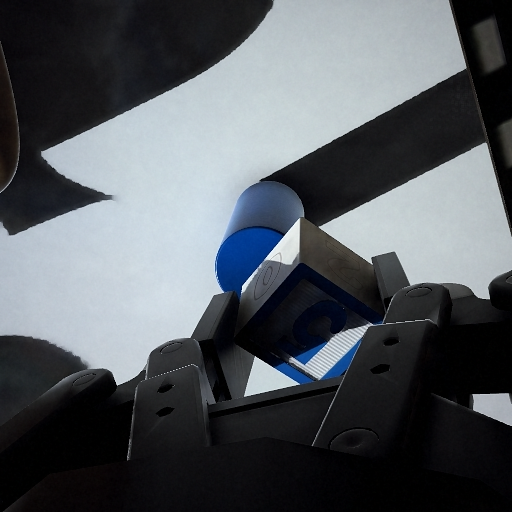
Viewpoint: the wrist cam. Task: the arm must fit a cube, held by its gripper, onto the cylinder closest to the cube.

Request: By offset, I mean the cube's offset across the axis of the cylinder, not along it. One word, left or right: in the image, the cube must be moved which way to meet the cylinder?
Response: left
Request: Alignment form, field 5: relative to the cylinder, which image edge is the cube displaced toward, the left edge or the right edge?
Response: Right edge
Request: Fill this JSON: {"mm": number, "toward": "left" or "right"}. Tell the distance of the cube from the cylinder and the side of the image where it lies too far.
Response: {"mm": 16.0, "toward": "right"}
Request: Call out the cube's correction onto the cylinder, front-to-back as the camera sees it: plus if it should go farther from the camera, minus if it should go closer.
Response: +4.5 mm
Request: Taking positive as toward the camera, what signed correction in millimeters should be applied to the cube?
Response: -4.5 mm
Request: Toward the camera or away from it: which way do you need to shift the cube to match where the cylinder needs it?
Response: Away
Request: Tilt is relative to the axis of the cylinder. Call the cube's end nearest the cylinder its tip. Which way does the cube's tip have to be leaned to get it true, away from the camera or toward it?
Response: Away
